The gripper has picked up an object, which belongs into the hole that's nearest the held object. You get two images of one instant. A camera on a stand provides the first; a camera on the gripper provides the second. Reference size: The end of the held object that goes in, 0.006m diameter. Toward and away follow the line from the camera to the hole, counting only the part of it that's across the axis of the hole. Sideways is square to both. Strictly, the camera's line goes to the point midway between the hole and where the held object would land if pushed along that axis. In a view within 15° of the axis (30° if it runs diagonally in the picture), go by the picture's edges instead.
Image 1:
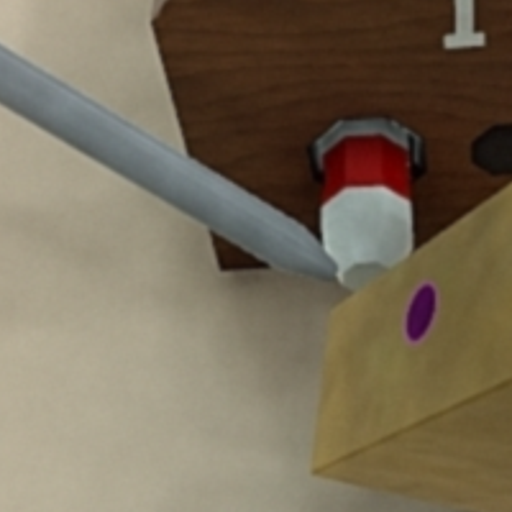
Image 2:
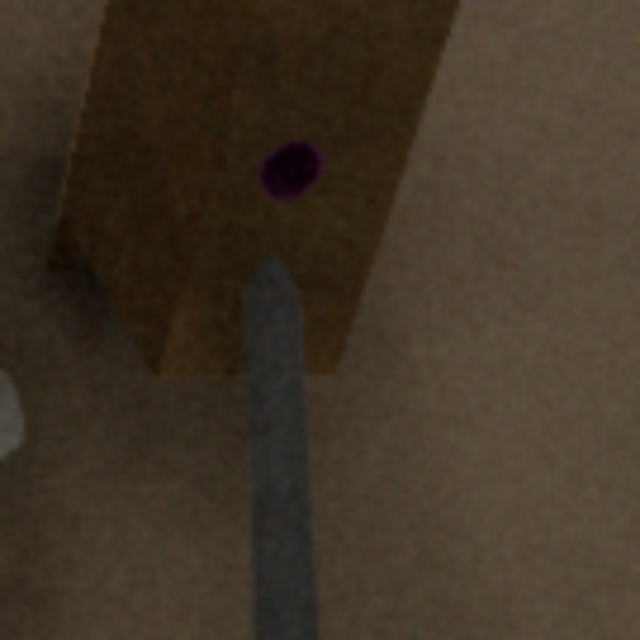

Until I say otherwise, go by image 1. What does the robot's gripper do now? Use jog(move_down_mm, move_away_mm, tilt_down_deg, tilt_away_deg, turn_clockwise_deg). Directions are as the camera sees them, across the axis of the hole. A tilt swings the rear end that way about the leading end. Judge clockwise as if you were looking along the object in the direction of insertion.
jog(1.4, -7.2, 14, -14, 0)
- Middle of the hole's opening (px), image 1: (420, 312)
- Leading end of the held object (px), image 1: (335, 274)
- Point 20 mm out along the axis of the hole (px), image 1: (264, 265)
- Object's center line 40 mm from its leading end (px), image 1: (34, 94)
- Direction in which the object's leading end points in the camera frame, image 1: [0.85, 0.50, 0.19]
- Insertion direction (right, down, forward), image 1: [0.88, 0.25, 0.41]
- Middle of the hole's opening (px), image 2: (290, 171)
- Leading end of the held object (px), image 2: (270, 262)
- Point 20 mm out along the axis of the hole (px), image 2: (361, 273)
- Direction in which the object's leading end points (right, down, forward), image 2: [0.03, -0.74, 0.67]
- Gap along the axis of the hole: 8.9 mm
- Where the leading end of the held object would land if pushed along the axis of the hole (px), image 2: (241, 217)
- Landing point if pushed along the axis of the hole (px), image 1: (400, 294)
